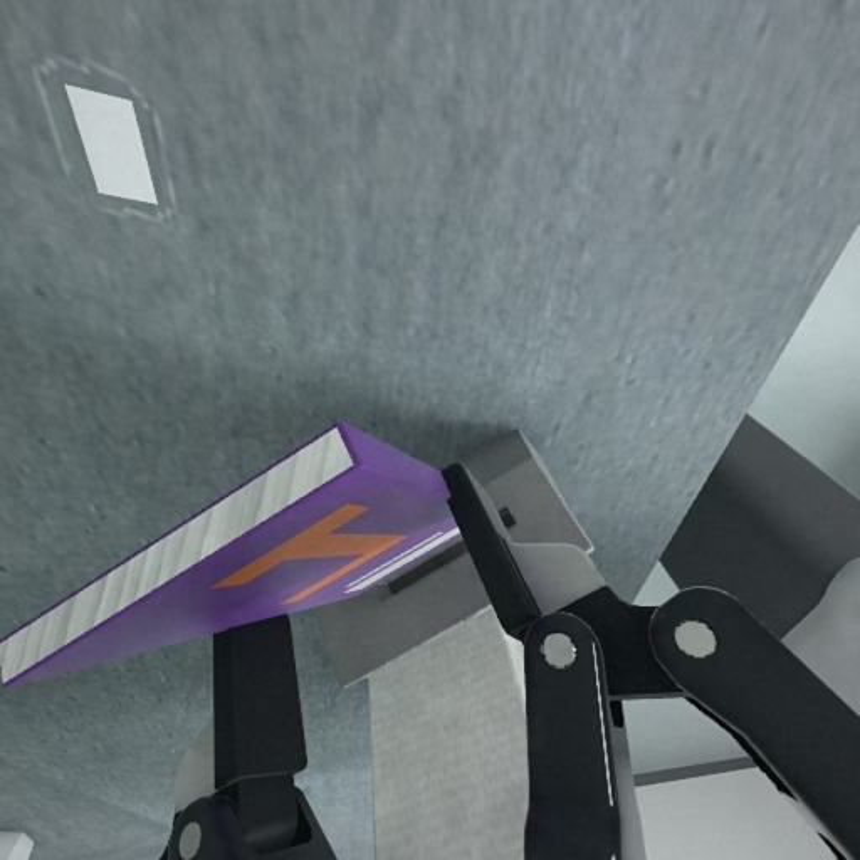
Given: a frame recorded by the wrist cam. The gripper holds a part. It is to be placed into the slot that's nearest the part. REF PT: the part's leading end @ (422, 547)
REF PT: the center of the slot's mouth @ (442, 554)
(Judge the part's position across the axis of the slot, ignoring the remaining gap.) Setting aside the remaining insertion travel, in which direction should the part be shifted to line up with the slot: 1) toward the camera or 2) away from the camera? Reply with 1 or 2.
1
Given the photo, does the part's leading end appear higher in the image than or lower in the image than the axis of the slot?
higher
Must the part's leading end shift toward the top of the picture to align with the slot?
no
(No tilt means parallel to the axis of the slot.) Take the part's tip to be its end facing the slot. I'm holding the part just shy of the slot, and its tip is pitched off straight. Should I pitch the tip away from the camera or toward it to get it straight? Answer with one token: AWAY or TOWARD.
TOWARD
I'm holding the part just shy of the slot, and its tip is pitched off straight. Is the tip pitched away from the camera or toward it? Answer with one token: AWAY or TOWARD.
AWAY
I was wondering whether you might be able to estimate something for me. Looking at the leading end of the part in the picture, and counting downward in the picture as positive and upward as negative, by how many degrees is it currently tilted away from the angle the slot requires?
-4°
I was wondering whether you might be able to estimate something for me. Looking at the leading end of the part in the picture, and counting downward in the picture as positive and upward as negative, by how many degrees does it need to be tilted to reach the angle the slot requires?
+4°
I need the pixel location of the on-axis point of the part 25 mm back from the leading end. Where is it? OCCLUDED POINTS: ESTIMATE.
(397, 548)
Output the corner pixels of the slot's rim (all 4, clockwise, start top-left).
(373, 584), (506, 505), (516, 523), (380, 602)
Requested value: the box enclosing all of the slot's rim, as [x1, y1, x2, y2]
[373, 505, 516, 602]
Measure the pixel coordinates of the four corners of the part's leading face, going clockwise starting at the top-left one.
(349, 578), (490, 496), (500, 513), (356, 596)
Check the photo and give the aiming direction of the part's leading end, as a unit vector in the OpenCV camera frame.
[0.29, 0.23, 0.93]
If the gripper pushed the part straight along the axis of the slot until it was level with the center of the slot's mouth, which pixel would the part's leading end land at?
(434, 549)
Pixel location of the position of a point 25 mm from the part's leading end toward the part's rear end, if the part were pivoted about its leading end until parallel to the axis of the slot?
(396, 542)
